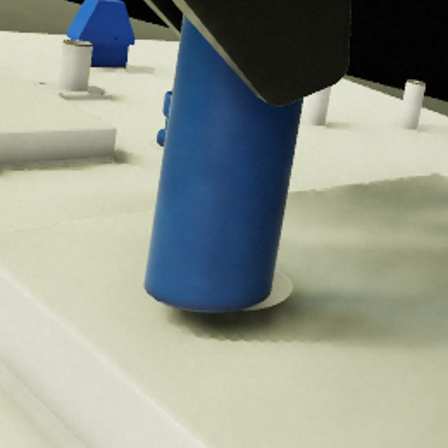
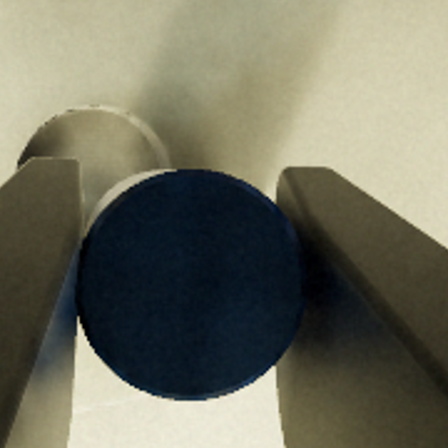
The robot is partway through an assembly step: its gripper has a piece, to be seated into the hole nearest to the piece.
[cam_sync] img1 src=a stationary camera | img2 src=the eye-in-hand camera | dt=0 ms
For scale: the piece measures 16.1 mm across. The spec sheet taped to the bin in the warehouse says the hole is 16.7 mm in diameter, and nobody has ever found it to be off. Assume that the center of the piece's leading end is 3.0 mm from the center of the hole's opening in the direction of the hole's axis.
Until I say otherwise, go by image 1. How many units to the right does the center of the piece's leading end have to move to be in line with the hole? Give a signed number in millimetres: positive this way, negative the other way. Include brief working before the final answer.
Leading end at [208, 289], hole at [232, 283]
Gap along the axis ≈ 3.0 mm
Pushed straight in, it lands at [205, 309]
Its miss has a component of 22.7 px to the left
Scale that way ≈ 7.5 px/mm
Offset = 22.7 / 7.5 = 3.0 mm
=> 3.0
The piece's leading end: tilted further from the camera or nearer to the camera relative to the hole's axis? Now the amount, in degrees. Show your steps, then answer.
If it were straight, the piece would be seen about 64° from end-on
It's seen about 68° from end-on
Its tail end leans 68 - 64 = 4° further from the camera, so its leading end points nearer to the camera
=> Nearer, 4°
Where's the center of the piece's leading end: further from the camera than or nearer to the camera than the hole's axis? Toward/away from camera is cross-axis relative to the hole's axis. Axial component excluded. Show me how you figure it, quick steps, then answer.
Leading end at [208, 289], hole at [232, 283]
Gap along the axis ≈ 3.0 mm
Pushed straight in, it lands at [205, 309]
Its miss has a component of 28.2 px nearer to the camera
Scale that way ≈ 3.2 px/mm
Offset = 28.2 / 3.2 = 8.8 mm
=> Nearer
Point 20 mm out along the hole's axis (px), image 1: [252, 155]
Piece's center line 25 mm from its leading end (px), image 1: [237, 111]
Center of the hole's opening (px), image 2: [94, 186]
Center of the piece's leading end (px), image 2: [161, 247]
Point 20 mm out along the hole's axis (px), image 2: [104, 195]
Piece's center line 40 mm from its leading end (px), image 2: [184, 276]
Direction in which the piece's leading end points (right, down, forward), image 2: [0.07, 0.09, 0.99]
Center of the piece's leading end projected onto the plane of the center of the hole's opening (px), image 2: [158, 245]
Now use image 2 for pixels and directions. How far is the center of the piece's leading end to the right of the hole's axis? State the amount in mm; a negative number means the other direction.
6.8
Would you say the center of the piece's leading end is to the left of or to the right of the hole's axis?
Right
